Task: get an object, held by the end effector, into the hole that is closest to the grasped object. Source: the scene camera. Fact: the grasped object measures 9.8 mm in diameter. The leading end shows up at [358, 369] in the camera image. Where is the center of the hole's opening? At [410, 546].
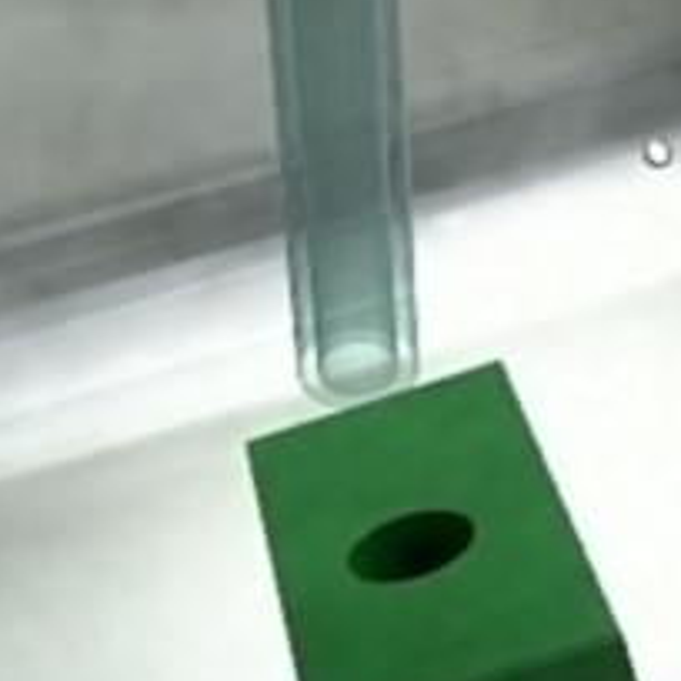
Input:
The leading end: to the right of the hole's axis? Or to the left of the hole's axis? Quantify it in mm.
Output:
Right, 0.3 mm

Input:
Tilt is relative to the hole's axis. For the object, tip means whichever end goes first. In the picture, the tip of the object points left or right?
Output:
left

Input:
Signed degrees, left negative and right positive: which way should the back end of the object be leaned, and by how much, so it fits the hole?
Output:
-11°

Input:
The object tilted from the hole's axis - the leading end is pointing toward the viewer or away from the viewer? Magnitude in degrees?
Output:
Away, 18 degrees

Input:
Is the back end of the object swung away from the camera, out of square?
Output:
No

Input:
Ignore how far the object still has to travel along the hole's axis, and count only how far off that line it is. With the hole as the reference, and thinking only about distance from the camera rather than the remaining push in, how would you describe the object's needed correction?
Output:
Further from the camera
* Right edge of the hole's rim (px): [474, 525]
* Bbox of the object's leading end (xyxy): [297, 330, 419, 410]
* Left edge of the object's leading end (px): [298, 380]
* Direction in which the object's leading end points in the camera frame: [0.06, 0.75, 0.65]
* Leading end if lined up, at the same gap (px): [348, 353]
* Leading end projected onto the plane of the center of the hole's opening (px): [421, 564]
